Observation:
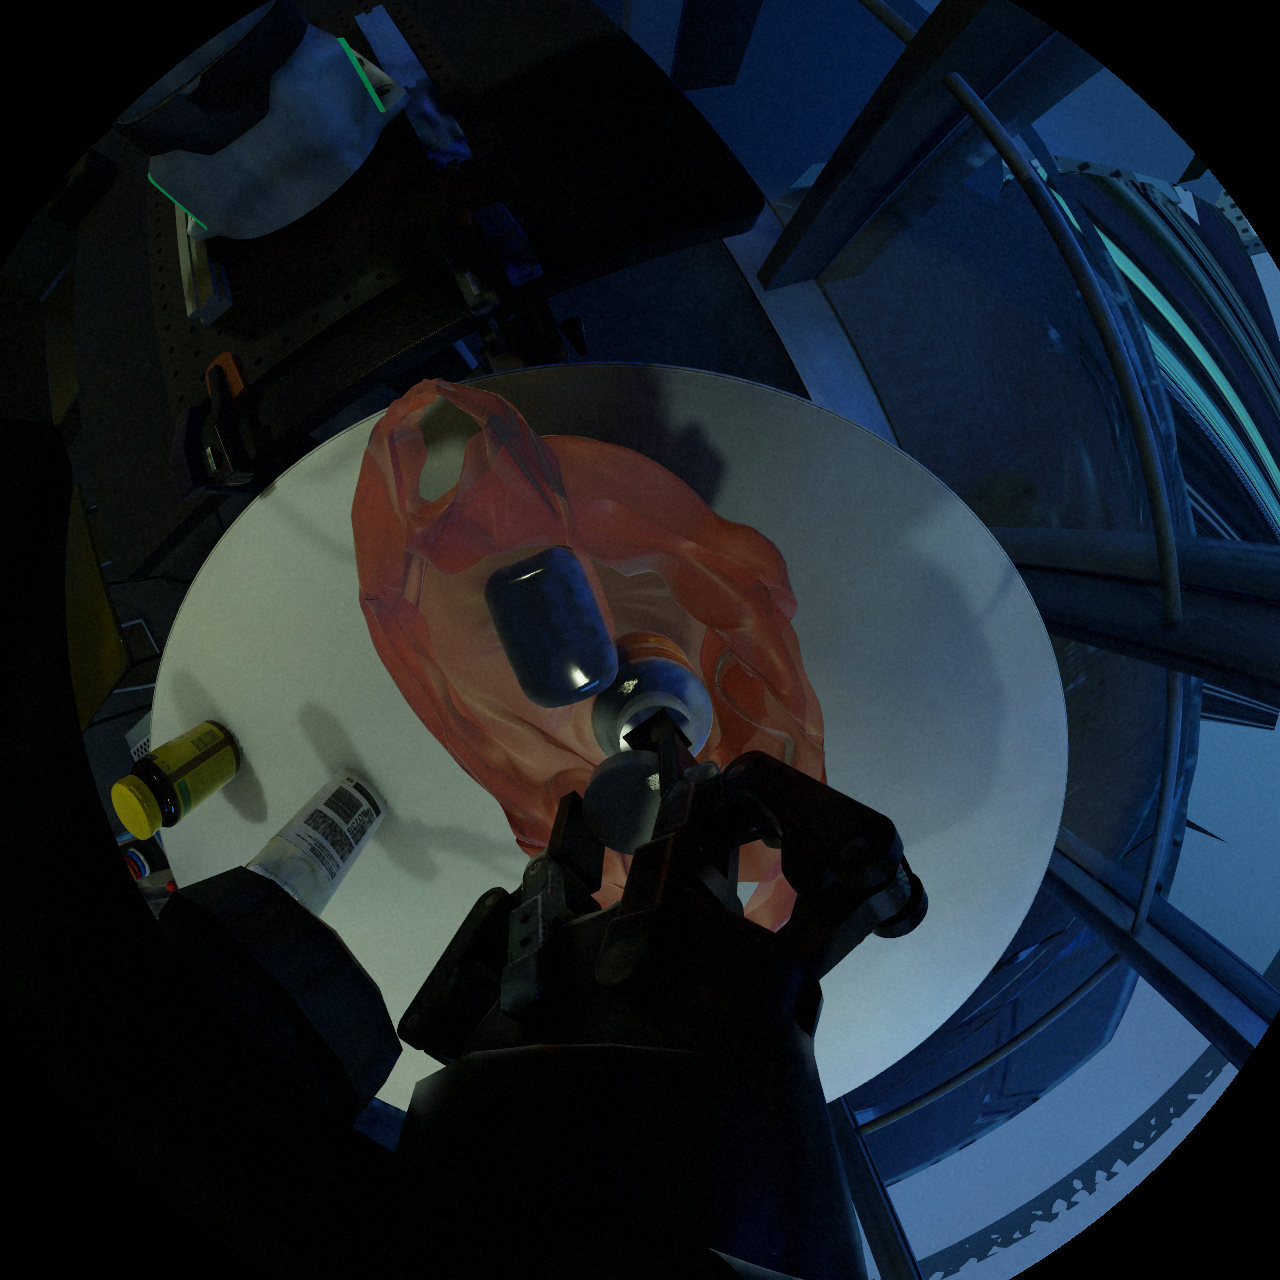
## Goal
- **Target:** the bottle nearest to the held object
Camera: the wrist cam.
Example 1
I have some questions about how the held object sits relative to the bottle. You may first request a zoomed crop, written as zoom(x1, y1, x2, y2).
zoom(490, 620, 710, 840)
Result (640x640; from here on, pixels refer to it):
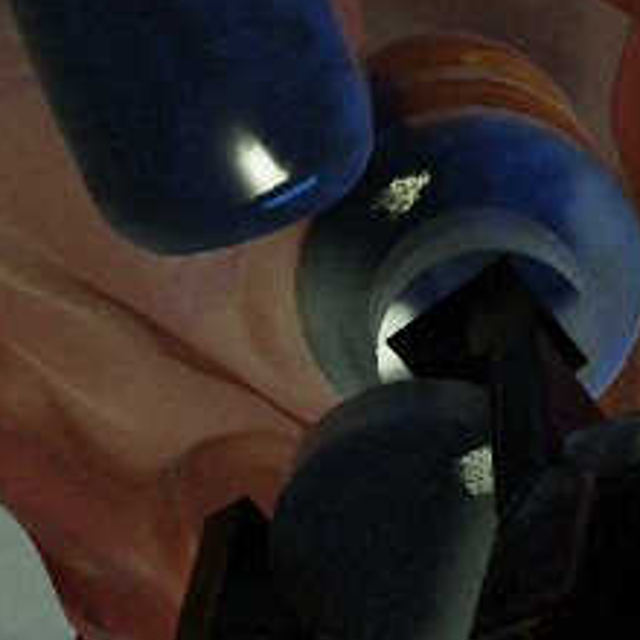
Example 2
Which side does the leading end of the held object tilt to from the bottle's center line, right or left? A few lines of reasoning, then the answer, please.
Leading end at [432, 515]
10 mm back along its center line: [428, 555]
If it were straight, that would be at [437, 555]
The difference has a component of 8.8 px left
At about 8.15 px/mm, that's 8.8 / 8.15 = 1.1 mm
Its rear end leans asin(1.1 / 10) = 6° that way, so its leading end points right
Final answer: Right
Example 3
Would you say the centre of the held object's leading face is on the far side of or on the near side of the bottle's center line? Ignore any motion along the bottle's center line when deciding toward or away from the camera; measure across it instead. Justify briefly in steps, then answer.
Leading end at [432, 515], bottle at [487, 351]
Gap along the axis ≈ 24.7 mm
Pushed straight on, it lands at [421, 429]
Its miss has a component of 65.1 px to the far side
Scale that way ≈ 6.26 px/mm
Offset = 65.1 / 6.26 = 10.4 mm
Final answer: Far side
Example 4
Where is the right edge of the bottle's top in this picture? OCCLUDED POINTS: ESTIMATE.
[596, 331]
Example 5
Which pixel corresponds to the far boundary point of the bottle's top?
[503, 447]
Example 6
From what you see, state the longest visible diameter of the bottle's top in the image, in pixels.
220 px
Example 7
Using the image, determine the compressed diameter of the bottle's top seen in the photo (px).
196 px
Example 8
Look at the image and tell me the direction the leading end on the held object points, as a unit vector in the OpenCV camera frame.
[0.05, -0.21, 0.98]
